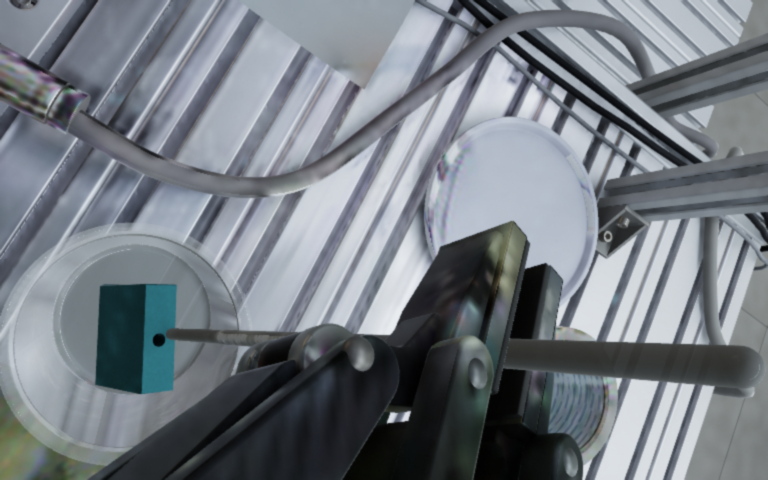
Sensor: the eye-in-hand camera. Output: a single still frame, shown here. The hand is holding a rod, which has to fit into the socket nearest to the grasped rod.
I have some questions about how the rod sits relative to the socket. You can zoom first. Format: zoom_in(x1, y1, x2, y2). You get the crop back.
zoom_in(130, 280, 230, 380)
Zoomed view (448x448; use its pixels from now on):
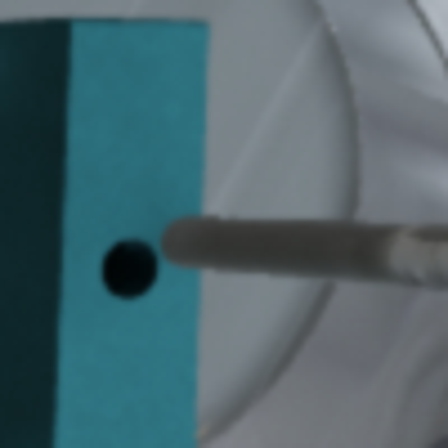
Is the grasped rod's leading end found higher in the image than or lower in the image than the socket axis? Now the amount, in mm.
3.1 mm higher
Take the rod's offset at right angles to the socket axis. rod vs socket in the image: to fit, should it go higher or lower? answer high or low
low
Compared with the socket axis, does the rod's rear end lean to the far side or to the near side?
Near side
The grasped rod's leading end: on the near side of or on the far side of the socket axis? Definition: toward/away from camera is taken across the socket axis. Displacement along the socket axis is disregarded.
Far side
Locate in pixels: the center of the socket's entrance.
[130, 269]
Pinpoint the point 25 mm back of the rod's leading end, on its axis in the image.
[255, 246]
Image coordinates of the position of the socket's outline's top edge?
[134, 238]
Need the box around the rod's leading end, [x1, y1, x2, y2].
[156, 218, 203, 264]
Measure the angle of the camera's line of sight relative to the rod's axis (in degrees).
16
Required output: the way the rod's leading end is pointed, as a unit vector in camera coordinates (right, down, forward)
[-0.59, 0.11, 0.80]
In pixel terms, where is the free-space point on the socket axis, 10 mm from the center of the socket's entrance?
[179, 272]
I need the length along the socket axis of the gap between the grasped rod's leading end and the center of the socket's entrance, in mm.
1.3
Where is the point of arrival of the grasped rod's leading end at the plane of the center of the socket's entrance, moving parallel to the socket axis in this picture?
[174, 241]
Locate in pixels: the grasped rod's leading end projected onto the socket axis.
[136, 269]
